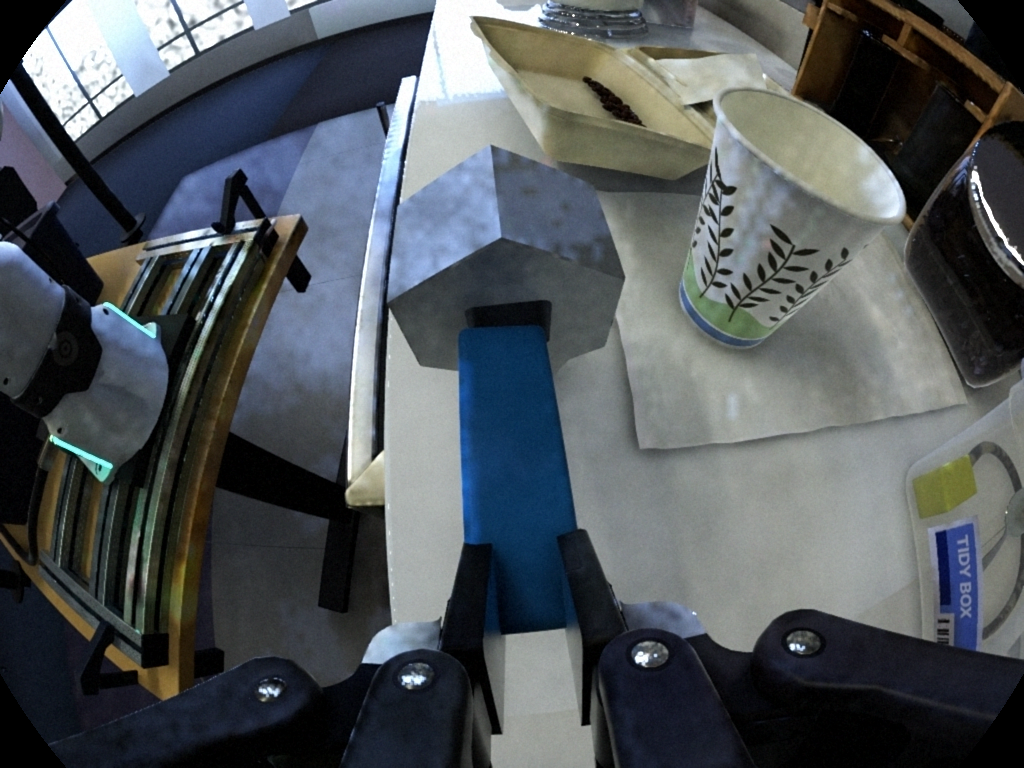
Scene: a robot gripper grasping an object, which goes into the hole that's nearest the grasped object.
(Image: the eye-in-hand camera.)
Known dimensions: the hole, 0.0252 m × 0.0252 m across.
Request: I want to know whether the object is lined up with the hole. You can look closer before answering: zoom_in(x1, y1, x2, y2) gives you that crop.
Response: zoom_in(320, 190, 780, 650)
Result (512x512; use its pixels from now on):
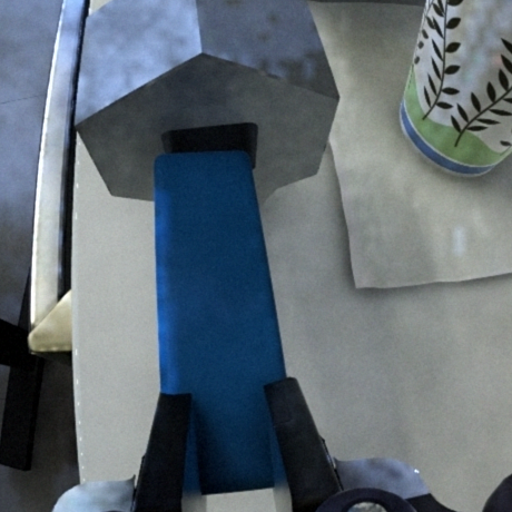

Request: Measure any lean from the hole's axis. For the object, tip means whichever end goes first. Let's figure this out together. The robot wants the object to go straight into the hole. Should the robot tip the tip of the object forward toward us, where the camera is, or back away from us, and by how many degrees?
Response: Forward toward us, 10 degrees.

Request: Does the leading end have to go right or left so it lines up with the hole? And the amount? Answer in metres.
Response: Right, 0.0036 m

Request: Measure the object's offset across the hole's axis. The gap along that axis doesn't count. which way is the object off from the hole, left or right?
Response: left

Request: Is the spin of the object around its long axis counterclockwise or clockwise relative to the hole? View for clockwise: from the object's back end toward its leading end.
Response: Clockwise

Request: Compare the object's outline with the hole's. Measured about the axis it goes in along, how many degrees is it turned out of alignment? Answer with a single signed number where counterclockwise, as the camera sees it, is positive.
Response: -6 degrees

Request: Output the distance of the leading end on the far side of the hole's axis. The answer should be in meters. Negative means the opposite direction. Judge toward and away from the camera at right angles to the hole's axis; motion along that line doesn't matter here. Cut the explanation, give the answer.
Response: -0.0004

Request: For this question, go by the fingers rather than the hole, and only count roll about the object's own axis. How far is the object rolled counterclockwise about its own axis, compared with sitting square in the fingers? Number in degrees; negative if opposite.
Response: -6

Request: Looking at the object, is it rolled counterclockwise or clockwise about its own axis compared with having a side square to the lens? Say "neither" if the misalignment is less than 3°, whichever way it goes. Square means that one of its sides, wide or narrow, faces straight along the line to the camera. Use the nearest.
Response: Clockwise
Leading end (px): (200, 178)
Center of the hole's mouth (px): (211, 152)
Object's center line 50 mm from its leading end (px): (218, 363)
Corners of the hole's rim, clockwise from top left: (159, 131), (258, 121), (255, 170), (172, 179)
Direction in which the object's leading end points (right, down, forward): [-0.09, -0.82, 0.56]
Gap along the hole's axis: 0.0081 m
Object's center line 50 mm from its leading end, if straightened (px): (219, 369)
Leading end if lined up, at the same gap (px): (214, 178)
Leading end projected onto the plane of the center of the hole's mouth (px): (198, 153)
